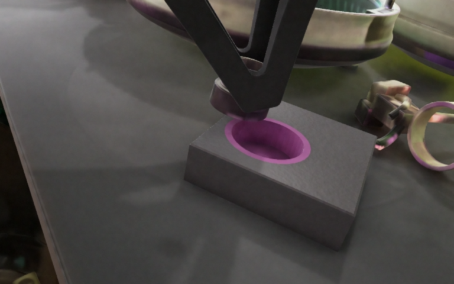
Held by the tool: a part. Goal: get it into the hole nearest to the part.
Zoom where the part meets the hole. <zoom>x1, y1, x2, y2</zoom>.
<zoom>110, 0, 360, 250</zoom>
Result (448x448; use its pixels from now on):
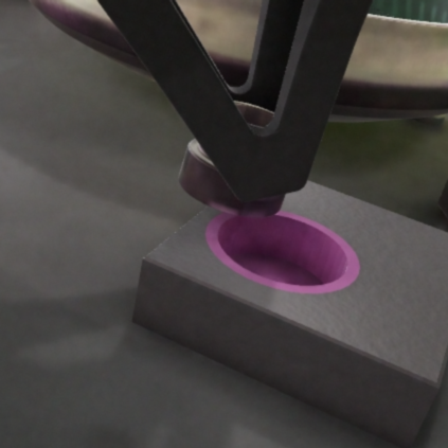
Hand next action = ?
Tilt the part's top 4° left and 5° to the near side, pivoting on its leading end. Shift the part 15 mm right and 8 mm to the near side. Then push it straight in.
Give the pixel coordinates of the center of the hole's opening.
[282, 246]
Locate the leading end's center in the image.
[229, 193]
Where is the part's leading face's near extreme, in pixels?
[222, 212]
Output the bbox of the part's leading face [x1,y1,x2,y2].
[177, 170, 279, 219]
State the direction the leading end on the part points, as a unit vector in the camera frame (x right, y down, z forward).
[-0.27, 0.85, 0.44]
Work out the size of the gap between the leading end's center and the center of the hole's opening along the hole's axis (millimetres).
5
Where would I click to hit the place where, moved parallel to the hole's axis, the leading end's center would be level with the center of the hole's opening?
[224, 213]
